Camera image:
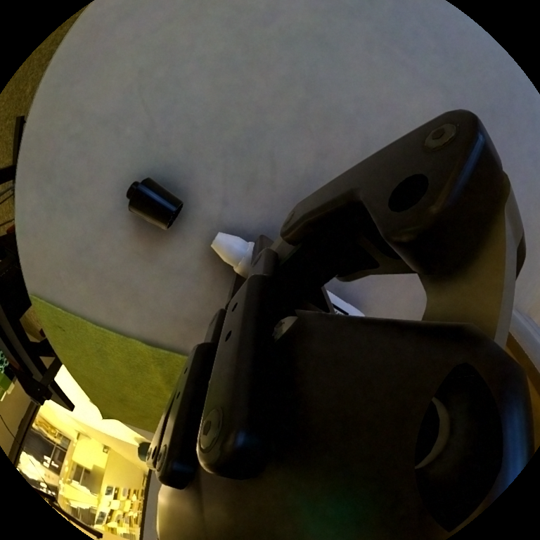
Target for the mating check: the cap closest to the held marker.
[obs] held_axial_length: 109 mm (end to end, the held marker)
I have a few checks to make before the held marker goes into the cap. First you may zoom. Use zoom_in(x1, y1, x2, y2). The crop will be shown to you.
zoom_in(140, 150, 280, 290)
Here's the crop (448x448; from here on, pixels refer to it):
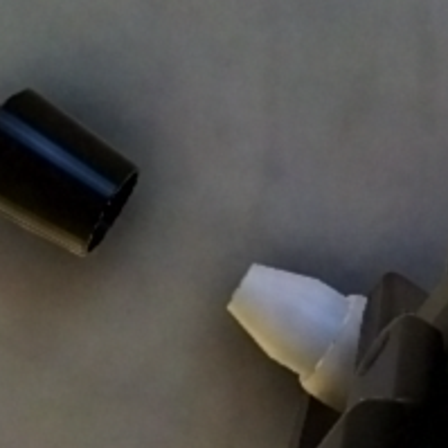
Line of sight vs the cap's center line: 81°
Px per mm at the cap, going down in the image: 6.5
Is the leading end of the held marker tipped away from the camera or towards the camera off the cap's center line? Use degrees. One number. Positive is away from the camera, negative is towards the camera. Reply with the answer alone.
0
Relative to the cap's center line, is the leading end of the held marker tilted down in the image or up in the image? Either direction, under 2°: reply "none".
none
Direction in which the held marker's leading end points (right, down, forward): [-0.81, -0.49, -0.33]
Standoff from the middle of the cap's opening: 23 mm
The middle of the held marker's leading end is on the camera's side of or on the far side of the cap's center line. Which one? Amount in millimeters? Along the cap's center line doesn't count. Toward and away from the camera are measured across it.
Can't tell exactly from this view: probably between 9 mm to the camera's side and 2 mm to the far side. I'd look again from closer, or from another side.
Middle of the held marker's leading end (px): (240, 285)
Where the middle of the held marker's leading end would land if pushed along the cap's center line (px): (115, 208)
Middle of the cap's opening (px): (112, 212)
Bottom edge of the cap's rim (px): (88, 253)
